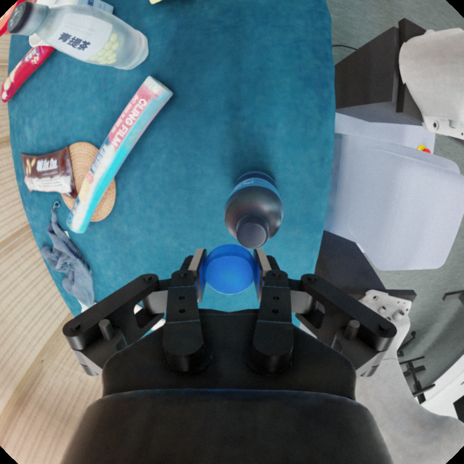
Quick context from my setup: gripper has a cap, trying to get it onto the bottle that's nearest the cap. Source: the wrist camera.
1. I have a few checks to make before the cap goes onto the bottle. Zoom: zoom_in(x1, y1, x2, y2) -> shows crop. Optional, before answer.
zoom_in(170, 210, 280, 320)
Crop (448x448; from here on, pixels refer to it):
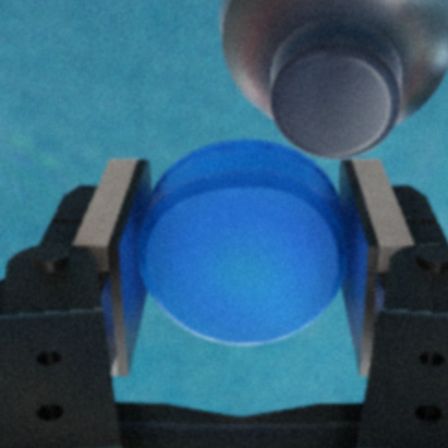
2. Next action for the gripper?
Swing the cap's tail end 6 degrees left and 10 degrees farther from the camera, pivoting on its leading end. Move the cap 14.1 mm right and 4.4 mm closer to the camera. Then push it straight on.
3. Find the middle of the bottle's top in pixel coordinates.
(334, 107)
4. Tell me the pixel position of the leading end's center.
(244, 224)
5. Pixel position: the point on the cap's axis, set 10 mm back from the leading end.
(244, 251)
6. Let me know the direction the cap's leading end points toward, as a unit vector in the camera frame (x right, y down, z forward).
[-0.01, -0.31, 0.95]
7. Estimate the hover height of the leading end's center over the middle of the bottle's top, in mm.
38.9 mm
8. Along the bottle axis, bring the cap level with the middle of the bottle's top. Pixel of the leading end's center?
(265, 116)
